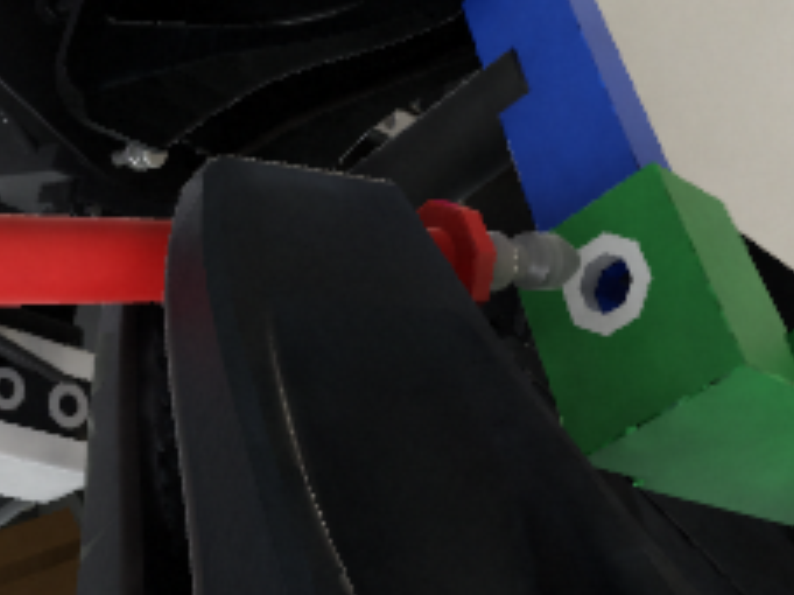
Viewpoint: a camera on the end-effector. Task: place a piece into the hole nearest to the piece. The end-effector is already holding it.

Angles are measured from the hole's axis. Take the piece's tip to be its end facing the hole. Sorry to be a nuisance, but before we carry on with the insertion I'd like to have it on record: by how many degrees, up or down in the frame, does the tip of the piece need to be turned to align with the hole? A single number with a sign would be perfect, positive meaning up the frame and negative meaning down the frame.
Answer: -14.6°
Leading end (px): (570, 261)
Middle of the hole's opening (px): (606, 283)
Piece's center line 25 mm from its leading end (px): (406, 260)
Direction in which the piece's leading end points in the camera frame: [0.72, 0.14, 0.68]
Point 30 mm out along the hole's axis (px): (435, 208)
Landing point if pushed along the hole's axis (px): (606, 277)
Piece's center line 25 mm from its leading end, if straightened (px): (422, 194)
